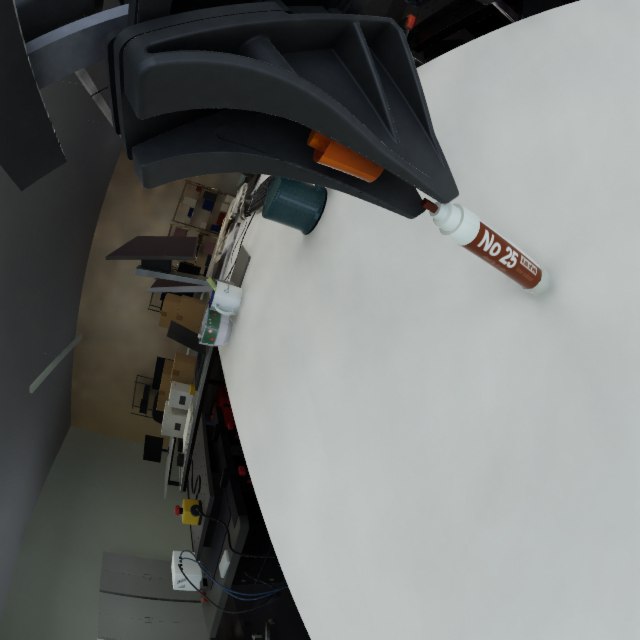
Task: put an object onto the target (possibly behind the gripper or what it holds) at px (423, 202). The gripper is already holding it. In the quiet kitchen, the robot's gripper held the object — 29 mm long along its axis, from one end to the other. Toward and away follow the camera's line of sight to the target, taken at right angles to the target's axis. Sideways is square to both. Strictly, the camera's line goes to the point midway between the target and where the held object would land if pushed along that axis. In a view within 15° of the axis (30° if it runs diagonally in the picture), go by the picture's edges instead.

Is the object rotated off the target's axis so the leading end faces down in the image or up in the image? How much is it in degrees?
0°
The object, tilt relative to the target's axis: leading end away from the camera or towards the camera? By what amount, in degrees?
0°
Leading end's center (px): (377, 165)
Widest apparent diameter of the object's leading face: 37 px
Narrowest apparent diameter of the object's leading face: 16 px
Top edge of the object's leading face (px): (386, 149)
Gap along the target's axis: 28.3 mm
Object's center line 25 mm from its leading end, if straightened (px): (321, 137)
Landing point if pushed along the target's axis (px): (428, 195)
